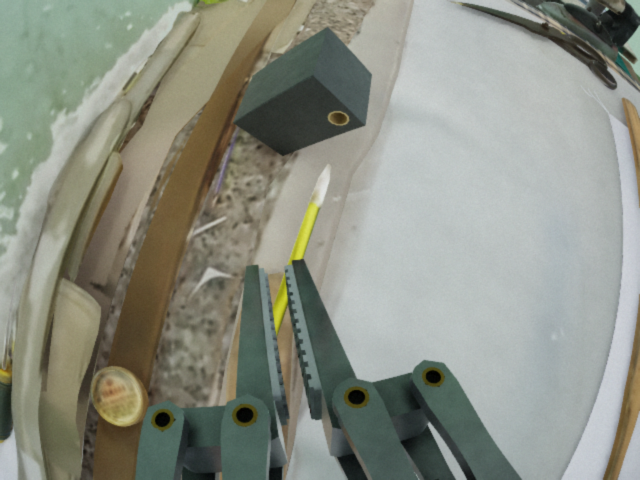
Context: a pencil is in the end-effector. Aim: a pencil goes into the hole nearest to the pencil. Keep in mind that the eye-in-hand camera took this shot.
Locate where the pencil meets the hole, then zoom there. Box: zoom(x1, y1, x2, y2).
zoom(260, 100, 400, 240)
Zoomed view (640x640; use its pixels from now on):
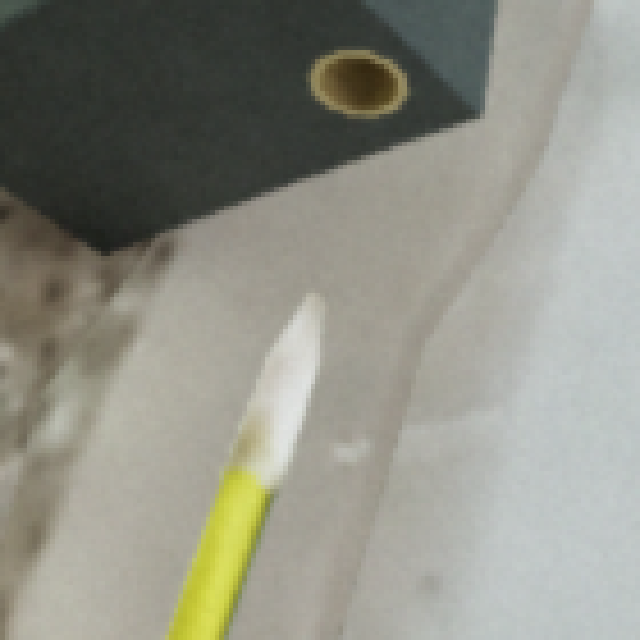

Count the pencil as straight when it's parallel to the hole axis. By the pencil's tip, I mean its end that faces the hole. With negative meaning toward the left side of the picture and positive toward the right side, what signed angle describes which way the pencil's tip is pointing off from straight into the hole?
+7°

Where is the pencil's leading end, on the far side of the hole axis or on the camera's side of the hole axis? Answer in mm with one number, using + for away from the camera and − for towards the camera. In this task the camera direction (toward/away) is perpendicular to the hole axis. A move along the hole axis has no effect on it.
4.9
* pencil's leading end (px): [315, 298]
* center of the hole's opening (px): [358, 84]
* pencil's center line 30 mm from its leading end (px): [229, 542]
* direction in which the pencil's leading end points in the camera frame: [0.30, -0.90, 0.31]
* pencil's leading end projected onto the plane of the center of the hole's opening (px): [352, 109]
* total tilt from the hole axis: 7 degrees
